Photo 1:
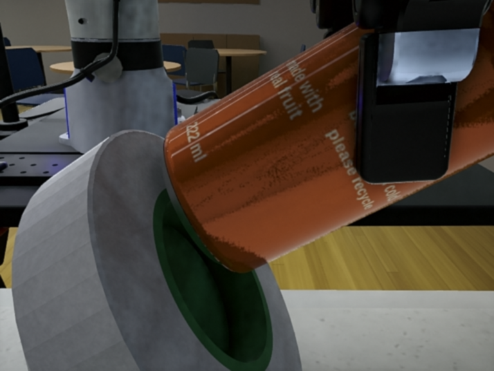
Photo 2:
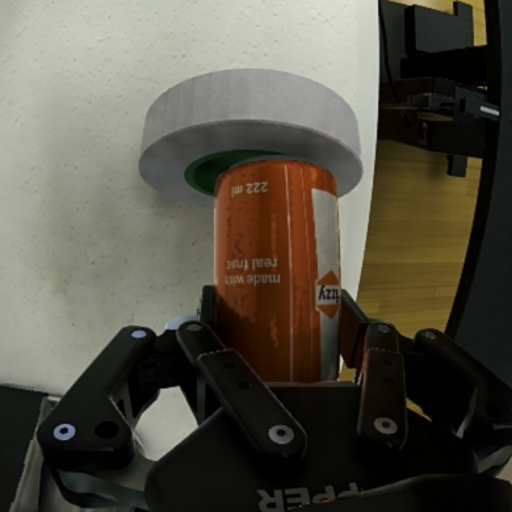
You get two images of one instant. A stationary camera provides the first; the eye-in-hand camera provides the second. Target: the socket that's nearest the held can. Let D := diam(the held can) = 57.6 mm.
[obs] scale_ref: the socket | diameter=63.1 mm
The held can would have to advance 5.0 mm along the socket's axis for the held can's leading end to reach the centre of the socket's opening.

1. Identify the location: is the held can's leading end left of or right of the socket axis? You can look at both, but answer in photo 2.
Right

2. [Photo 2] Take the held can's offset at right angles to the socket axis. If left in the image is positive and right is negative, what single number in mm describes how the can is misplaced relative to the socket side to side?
-12 mm

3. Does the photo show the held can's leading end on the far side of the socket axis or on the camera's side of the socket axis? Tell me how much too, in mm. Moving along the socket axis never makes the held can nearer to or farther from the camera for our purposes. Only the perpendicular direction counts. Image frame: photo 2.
Camera's side, 21 mm

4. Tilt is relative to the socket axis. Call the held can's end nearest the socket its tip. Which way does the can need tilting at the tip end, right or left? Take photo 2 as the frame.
Right

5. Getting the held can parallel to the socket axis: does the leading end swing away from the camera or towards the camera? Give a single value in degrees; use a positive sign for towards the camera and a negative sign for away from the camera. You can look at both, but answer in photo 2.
-4

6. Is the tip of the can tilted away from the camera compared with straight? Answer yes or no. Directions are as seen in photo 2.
no
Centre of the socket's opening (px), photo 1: x=220, y=272
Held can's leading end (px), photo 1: x=199, y=205
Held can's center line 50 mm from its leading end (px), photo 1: x=323, y=140
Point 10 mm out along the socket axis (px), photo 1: x=243, y=260
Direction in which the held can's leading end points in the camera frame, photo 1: [-0.87, 0.45, 0.19]
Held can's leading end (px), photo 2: x=275, y=173
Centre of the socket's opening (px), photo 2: x=250, y=180
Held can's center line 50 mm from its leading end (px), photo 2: x=277, y=278
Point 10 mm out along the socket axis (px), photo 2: x=250, y=197
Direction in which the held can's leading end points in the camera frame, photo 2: [0.01, -1.00, 0.09]
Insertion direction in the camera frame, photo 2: [0.04, -0.99, 0.16]
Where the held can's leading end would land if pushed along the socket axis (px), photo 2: x=275, y=163
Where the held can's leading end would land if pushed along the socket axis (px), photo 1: x=187, y=212
